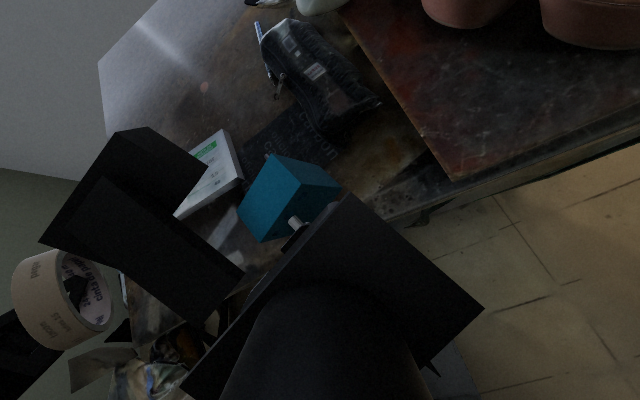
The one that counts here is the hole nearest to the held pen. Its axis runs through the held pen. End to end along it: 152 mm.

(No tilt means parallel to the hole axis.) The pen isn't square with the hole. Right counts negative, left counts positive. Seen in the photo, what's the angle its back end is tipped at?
-2°
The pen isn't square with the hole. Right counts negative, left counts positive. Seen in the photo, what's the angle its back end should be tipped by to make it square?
2°
